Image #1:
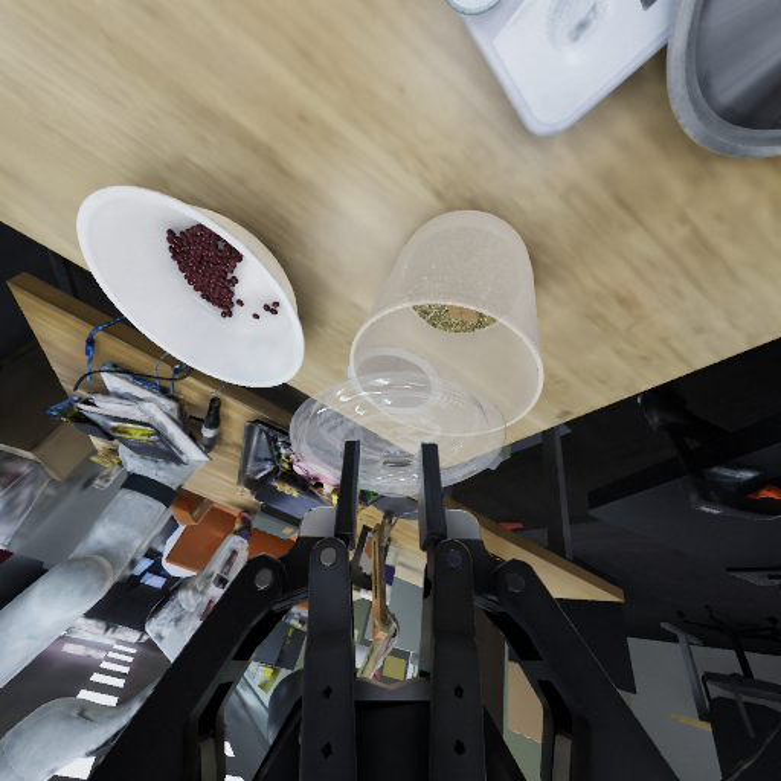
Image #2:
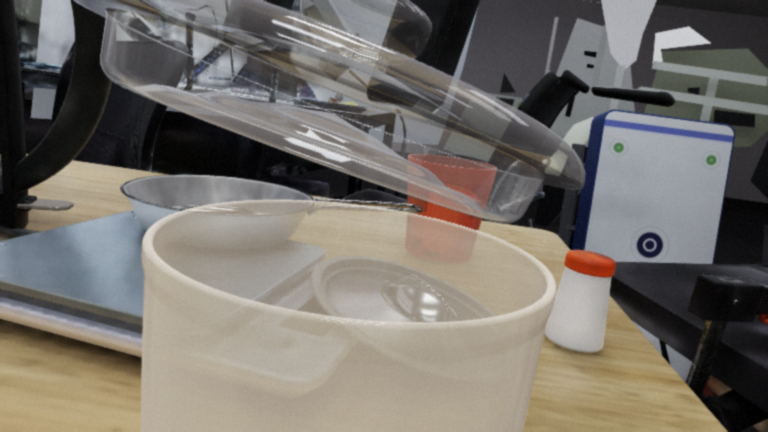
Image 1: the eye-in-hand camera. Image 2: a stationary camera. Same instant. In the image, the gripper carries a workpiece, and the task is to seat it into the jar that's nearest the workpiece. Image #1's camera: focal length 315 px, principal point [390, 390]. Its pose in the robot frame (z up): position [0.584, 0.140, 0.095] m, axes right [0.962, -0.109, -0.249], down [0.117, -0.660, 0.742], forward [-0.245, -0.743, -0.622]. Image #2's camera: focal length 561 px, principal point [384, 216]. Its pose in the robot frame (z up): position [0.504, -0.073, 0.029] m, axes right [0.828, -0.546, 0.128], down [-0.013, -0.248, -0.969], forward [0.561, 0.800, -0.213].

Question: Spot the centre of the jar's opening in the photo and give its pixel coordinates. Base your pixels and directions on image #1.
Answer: [439, 382]
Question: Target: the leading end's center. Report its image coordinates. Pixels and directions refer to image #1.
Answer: [397, 424]
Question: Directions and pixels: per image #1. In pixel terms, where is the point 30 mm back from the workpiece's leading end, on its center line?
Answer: [397, 487]
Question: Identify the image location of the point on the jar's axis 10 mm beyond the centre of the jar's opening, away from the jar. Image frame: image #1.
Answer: [436, 398]
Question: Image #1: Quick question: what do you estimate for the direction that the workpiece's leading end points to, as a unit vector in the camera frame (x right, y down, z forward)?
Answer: [0.00, -0.77, 0.64]
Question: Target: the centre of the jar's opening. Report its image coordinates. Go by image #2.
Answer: [355, 243]
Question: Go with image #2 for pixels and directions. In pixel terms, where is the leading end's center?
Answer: [319, 154]
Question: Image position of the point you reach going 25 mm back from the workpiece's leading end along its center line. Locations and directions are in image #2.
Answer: [364, 26]
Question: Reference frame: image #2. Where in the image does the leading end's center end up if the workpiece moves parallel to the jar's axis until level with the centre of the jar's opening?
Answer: [308, 260]
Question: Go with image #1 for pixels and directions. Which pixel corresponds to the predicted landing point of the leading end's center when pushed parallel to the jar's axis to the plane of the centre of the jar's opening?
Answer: [407, 391]
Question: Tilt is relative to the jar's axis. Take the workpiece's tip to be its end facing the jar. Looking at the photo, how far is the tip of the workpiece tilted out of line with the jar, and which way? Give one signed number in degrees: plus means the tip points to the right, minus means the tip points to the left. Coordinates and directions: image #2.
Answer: -13°
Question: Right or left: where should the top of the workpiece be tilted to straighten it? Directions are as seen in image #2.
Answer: left
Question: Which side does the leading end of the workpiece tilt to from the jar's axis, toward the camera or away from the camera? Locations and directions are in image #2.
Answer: toward
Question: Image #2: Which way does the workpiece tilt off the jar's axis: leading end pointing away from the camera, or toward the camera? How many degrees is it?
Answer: toward, 5°
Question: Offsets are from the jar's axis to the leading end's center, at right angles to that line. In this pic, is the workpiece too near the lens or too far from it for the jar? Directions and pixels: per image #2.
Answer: Too near
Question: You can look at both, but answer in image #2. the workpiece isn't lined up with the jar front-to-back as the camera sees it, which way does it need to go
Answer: back, away from the camera
